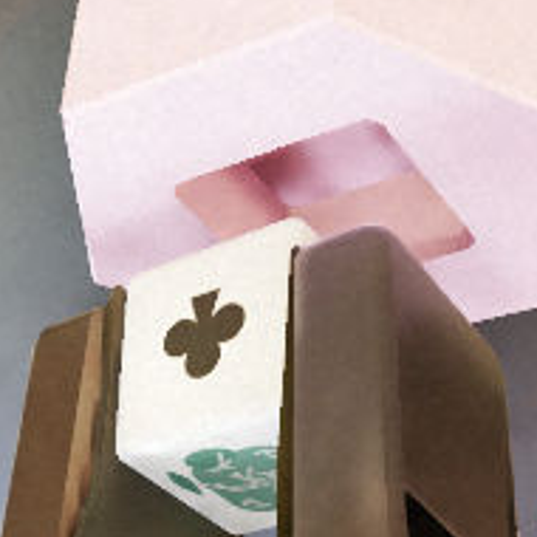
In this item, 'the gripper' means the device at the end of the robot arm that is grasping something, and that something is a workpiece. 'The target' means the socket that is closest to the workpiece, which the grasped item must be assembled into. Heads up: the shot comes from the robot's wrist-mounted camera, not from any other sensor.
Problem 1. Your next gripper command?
Shift the workpiece 4.3 mm right and 1.8 mm to the near side. Then push it straight in.

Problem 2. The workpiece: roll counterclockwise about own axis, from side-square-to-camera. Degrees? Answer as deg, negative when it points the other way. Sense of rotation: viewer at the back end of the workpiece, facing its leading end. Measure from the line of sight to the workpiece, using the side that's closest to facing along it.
+33

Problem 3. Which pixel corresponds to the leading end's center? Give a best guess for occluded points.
(265, 292)

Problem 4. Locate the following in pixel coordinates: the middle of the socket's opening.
(325, 216)

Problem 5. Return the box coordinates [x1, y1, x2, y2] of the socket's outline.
[162, 115, 483, 300]

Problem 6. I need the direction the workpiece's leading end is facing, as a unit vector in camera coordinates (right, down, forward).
[0.06, -0.82, 0.56]

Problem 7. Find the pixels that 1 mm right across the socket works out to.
12.8

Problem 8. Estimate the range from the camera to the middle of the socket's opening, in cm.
11.9 cm

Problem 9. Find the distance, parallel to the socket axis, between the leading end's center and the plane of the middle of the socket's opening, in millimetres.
6.2 mm

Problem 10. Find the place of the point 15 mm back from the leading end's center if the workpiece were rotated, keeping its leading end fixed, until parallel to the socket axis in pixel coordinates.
(254, 468)

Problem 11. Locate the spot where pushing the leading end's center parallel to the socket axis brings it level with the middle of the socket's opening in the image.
(270, 226)

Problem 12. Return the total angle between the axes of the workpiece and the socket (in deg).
2 degrees
